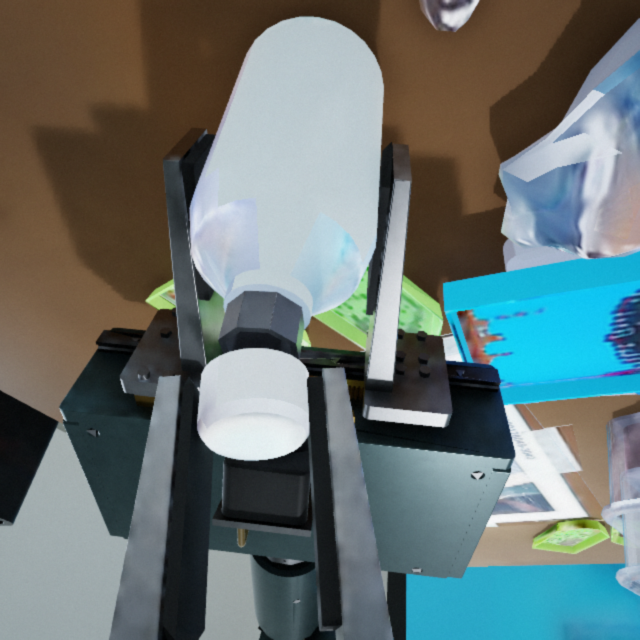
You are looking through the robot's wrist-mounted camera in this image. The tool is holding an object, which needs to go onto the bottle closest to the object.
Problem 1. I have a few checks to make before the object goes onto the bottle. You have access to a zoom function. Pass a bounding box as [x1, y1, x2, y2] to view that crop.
[170, 270, 370, 470]
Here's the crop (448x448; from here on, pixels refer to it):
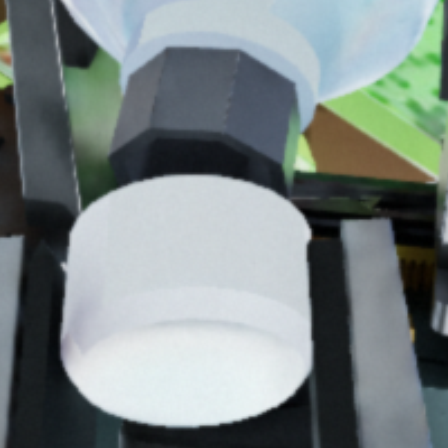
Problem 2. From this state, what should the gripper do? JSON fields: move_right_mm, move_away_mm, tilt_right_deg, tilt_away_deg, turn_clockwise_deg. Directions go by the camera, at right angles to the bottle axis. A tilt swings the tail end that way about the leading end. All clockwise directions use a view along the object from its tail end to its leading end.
{"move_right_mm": -0.6, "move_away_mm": -3.3, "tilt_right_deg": -10, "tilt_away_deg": 6, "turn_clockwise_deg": 0}
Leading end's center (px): [192, 247]
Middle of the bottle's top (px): [199, 180]
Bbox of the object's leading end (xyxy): [69, 175, 311, 309]
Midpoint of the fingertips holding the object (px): [196, 295]
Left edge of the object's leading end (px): [69, 240]
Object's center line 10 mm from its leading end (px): [191, 345]
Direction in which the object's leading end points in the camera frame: [-0.08, -0.76, 0.64]
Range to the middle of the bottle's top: 10.5 cm
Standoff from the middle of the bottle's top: 5.1 mm
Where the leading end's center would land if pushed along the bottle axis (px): [202, 200]
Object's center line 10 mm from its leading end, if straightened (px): [171, 348]
